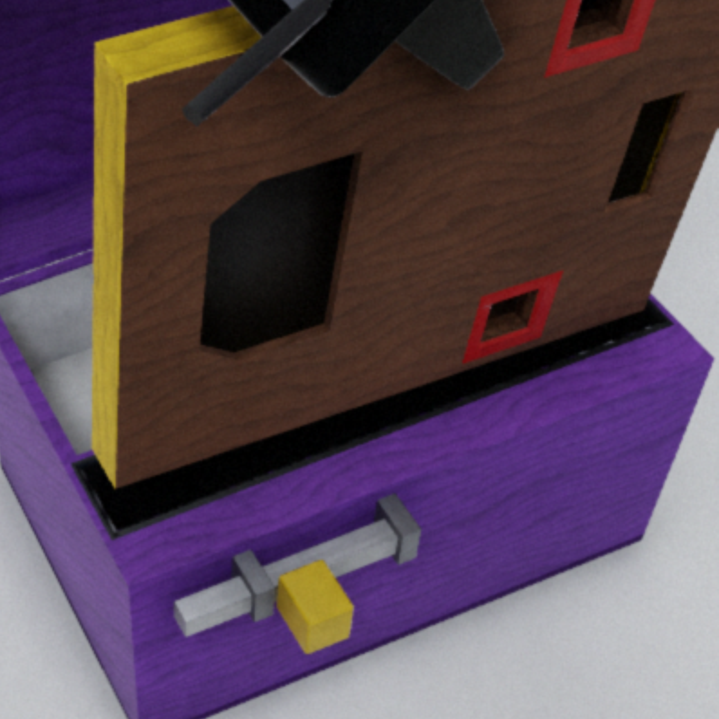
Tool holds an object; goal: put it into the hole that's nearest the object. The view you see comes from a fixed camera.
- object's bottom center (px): (376, 377)
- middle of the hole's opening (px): (375, 392)
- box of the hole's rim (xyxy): [75, 265, 666, 532]
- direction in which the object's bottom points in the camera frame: [0.03, 0.64, 0.77]
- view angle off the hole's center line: 41°
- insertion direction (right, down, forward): [0.10, 0.62, 0.78]
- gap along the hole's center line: 12.5 mm
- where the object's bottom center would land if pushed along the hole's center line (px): (373, 405)
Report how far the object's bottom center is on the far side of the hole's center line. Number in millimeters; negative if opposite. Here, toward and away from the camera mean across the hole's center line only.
-5.4
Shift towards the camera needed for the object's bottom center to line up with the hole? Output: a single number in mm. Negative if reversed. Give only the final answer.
-5.4
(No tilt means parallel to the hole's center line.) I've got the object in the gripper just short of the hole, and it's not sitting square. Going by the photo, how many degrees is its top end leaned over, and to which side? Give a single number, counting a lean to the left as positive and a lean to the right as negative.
-3°
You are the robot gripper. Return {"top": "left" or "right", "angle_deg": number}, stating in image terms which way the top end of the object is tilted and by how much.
{"top": "right", "angle_deg": 3}
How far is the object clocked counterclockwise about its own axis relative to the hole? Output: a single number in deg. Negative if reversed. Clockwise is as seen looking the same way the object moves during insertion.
1
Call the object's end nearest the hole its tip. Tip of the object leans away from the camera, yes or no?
No
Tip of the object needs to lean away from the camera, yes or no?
Yes
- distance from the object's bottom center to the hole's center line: 5.4 mm
